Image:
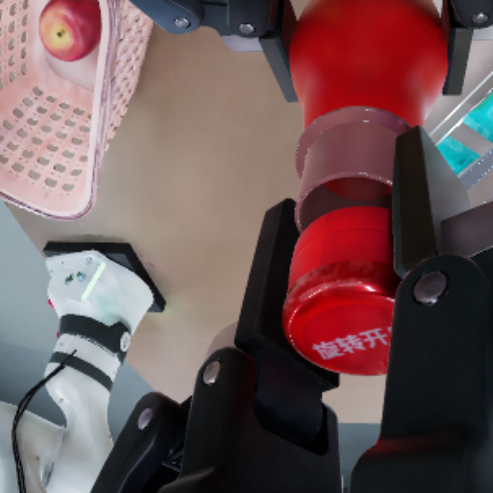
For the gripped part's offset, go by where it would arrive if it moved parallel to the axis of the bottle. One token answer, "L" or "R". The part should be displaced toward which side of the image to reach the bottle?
L
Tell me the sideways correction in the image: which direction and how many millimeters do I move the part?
Left, 2.3 mm
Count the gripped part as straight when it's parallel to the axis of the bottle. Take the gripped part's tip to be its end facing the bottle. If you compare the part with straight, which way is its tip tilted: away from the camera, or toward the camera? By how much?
Away from the camera, 5 degrees
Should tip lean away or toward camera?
toward
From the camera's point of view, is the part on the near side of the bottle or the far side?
The far side.
